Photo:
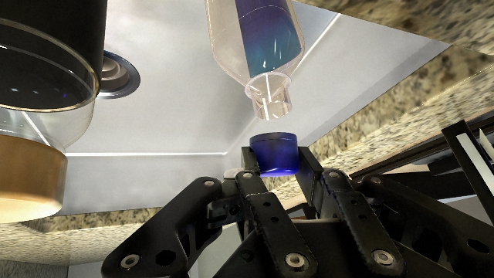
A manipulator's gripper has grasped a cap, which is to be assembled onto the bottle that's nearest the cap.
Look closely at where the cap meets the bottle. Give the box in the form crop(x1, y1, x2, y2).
crop(230, 90, 340, 200)
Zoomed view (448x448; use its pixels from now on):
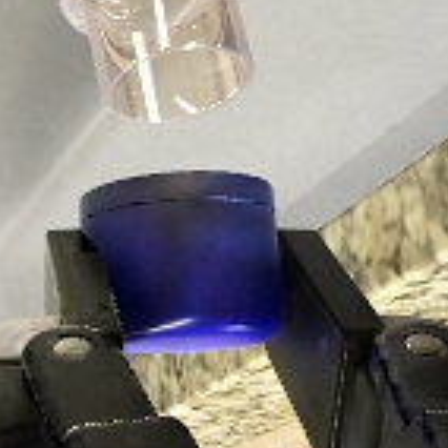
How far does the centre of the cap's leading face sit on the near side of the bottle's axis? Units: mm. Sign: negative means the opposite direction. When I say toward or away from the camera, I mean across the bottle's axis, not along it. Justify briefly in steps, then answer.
Leading end at (175, 196), bottle at (178, 85)
Gap along the axis ≈ 18.0 mm
Pushed straight on, it lands at (153, 97)
Its miss has a component of 6.0 px to the far side
Scale that way ≈ 2.87 px/mm
Offset = 6.0 / 2.87 = 2.1 mm
Answer: -2.1
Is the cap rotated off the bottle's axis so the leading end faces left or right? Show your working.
Leading end at (175, 196)
20 mm back along its center line: (184, 322)
If it were straight, that would be at (201, 316)
The difference has a component of 18.5 px left
At about 6.61 px/mm, that's 18.5 / 6.61 = 2.8 mm
Its rear end leans asin(2.8 / 20) = 8° that way, so its leading end points right
Answer: right
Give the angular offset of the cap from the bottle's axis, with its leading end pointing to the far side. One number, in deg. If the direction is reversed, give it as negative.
-8
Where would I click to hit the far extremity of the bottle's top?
(184, 119)
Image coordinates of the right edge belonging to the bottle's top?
(255, 67)
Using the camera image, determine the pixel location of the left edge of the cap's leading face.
(79, 203)
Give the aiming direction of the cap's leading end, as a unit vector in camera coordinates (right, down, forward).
[-0.04, -0.97, 0.24]
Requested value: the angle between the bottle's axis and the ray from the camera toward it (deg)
62
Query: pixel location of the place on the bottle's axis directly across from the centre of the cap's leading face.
(200, 185)
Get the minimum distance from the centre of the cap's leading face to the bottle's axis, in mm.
4.7
